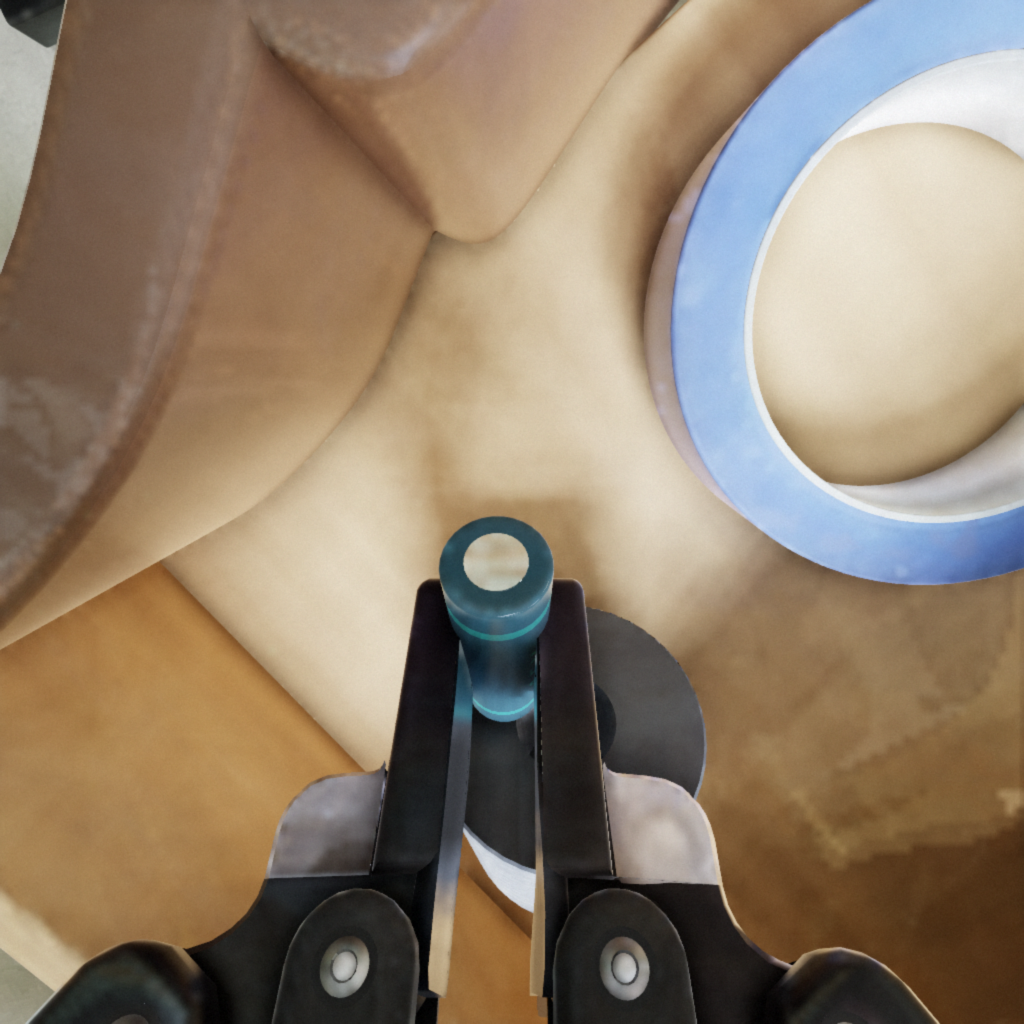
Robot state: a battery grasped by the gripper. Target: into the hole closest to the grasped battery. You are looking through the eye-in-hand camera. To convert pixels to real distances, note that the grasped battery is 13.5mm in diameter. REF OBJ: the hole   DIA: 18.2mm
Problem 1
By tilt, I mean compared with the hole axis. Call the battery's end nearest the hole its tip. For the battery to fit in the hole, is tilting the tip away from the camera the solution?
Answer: No
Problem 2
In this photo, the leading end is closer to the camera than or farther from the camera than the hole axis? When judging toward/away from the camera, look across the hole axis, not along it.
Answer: Farther
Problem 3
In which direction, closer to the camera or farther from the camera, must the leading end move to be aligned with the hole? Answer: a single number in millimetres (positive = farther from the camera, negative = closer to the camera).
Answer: -6.9
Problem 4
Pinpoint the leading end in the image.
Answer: (504, 686)
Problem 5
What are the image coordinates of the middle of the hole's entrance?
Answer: (565, 720)
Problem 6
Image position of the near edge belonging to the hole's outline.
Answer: (572, 772)
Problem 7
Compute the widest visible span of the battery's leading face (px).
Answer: 71
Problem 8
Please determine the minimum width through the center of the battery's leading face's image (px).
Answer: 70
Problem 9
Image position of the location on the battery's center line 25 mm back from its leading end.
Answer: (501, 639)
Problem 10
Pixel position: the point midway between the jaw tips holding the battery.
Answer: (501, 613)
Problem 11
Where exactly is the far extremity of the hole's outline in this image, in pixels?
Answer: (559, 673)
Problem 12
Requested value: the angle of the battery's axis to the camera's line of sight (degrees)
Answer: 16
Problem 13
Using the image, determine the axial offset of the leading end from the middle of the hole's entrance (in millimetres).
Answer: 1.5
